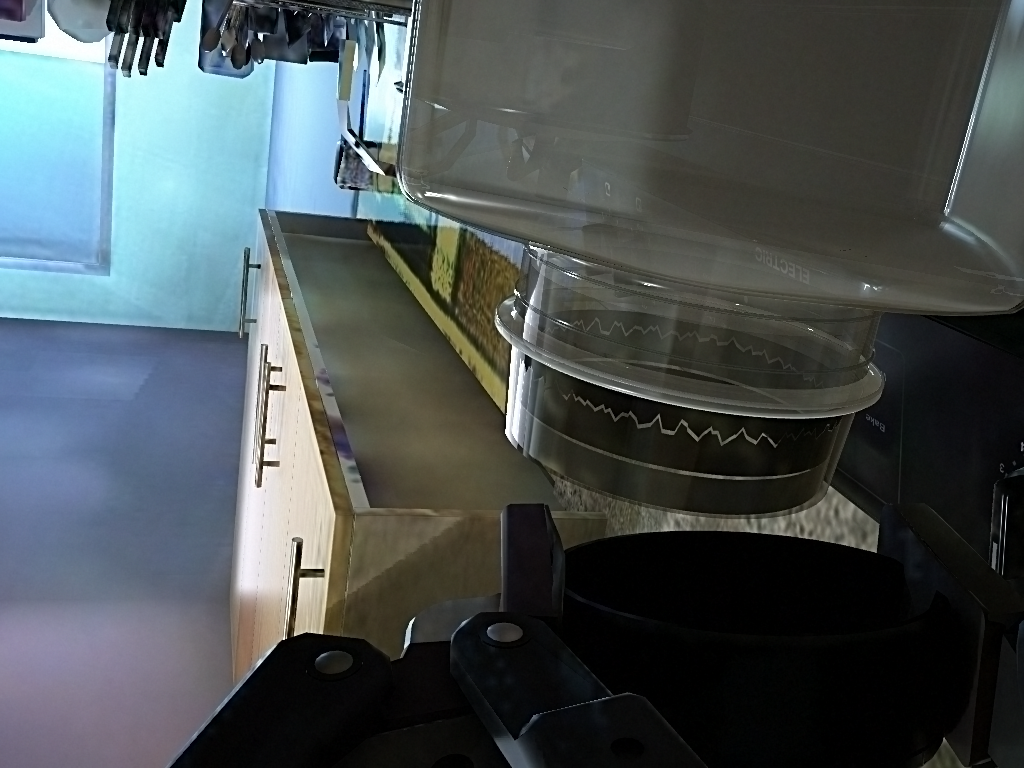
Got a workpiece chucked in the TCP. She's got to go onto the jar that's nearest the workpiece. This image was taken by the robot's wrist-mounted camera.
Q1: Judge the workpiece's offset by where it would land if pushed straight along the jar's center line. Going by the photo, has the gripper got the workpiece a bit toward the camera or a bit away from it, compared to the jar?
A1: A bit toward the camera, 12.6 mm.
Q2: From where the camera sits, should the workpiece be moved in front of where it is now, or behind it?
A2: behind
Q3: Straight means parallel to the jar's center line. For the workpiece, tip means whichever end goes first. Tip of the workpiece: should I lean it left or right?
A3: Right.
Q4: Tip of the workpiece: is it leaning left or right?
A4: Left.
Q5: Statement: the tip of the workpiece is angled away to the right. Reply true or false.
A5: false
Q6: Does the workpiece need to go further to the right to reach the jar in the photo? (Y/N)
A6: N
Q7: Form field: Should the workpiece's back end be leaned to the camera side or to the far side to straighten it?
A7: The back end should be leaned 11° to the far side.
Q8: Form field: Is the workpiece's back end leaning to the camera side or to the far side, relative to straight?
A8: The back end leans 11° to the camera side.
